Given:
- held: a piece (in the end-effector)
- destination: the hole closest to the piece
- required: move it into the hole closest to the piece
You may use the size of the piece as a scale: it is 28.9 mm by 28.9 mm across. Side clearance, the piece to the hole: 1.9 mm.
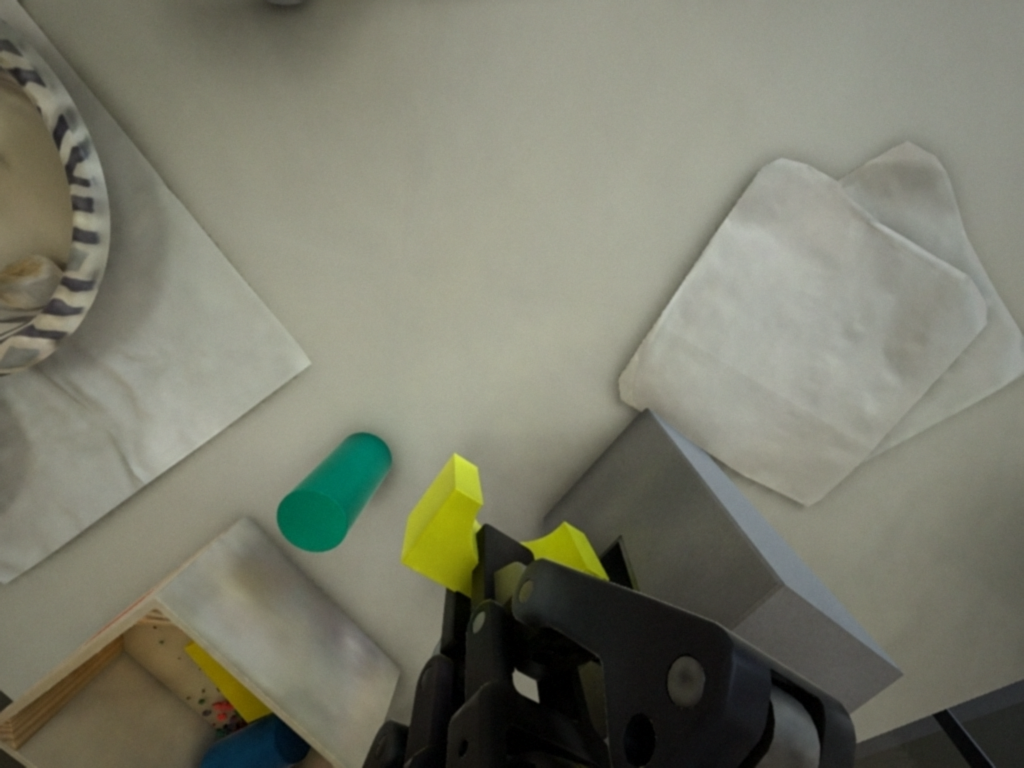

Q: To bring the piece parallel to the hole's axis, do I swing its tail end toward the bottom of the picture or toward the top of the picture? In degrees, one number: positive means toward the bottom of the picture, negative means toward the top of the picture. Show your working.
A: Leading end at (571, 585)
50 mm back along its center line: (455, 518)
If it were straight, that would be at (458, 508)
The difference has a component of 10.1 px toward the bottom of the picture
At about 3.1 px/mm, that's 10.1 / 3.1 = 3.3 mm
Its tail end leans asin(3.3 / 50) = 4° that way, so its leading end points toward the top of the picture
So: -4

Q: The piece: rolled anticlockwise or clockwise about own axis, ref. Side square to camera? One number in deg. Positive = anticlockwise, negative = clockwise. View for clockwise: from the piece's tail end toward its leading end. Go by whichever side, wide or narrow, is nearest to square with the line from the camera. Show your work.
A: Across its leading end, its midline runs from (547, 616) to (595, 554)
Square to the camera, that would run from (553, 625) to (588, 548)
So it's rolled about 24° clockwise
So: -24

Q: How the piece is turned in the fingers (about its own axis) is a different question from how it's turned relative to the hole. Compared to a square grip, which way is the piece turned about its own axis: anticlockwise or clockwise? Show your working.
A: Across its leading end, its midline runs from (547, 616) to (595, 554)
Square in the fingers, that would run from (546, 612) to (597, 558)
So it's rolled about 8° anticlockwise
So: Anticlockwise

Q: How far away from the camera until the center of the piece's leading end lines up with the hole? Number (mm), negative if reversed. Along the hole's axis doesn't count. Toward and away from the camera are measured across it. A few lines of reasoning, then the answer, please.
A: Leading end at (571, 585), hole at (595, 602)
Gap along the axis ≈ 6.7 mm
Pushed straight in, it lands at (585, 595)
Its miss has a component of 12.2 px further from the camera
Scale that way ≈ 1.53 px/mm
Offset = 12.2 / 1.53 = 8.0 mm
So: -8.0

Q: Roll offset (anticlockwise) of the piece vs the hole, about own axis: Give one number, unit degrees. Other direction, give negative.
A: 9

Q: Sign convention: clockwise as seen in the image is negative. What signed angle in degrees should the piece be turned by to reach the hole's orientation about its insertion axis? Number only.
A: -9

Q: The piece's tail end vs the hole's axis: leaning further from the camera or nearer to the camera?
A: Nearer

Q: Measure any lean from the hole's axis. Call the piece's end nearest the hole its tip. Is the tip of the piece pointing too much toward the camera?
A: No

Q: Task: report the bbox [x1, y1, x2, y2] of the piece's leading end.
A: [539, 533, 609, 647]

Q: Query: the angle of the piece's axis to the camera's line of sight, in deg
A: 58

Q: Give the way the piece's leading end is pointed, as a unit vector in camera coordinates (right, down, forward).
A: [0.80, 0.55, 0.23]
